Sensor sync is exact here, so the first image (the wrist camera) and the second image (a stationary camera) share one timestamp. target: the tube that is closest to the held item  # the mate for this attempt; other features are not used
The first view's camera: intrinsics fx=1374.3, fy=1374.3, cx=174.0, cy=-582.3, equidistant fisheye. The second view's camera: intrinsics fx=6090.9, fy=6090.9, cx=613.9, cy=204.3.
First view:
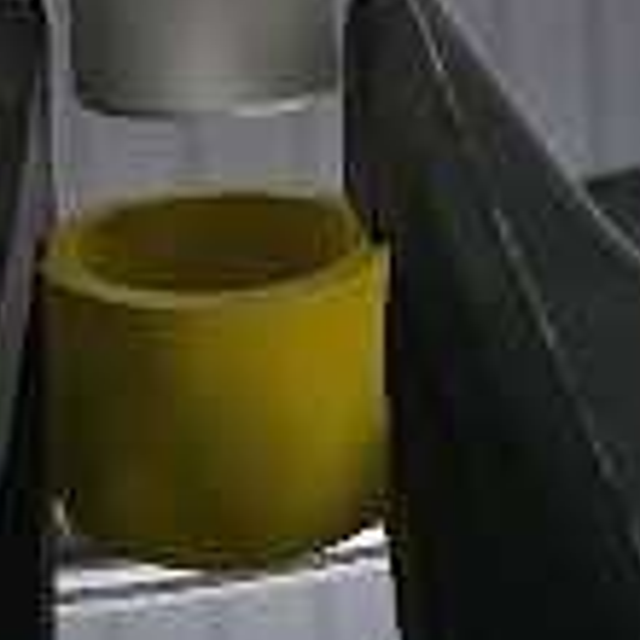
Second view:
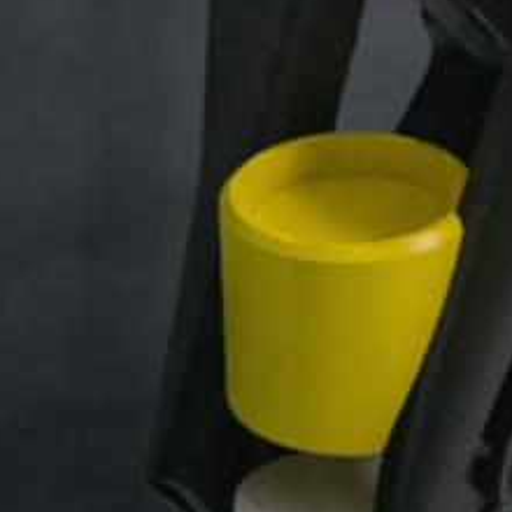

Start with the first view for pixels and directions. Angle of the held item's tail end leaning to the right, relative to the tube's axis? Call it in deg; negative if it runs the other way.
1
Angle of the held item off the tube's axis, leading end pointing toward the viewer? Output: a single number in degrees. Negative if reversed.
5
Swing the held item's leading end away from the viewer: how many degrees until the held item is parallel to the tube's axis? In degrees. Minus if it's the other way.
5
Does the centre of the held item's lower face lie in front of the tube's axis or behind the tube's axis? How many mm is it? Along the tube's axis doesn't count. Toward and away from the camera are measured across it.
In front, 3.0 mm
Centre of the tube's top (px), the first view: (206, 99)
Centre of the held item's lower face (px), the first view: (213, 239)
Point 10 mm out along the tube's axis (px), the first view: (212, 226)
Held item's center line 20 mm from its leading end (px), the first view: (228, 466)
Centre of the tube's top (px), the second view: (334, 490)
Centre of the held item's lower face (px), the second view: (356, 388)
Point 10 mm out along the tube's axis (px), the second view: (336, 399)
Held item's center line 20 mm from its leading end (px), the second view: (351, 211)
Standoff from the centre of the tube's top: 10.2 mm
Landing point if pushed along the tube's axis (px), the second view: (353, 480)
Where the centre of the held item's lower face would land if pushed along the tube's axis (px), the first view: (207, 106)
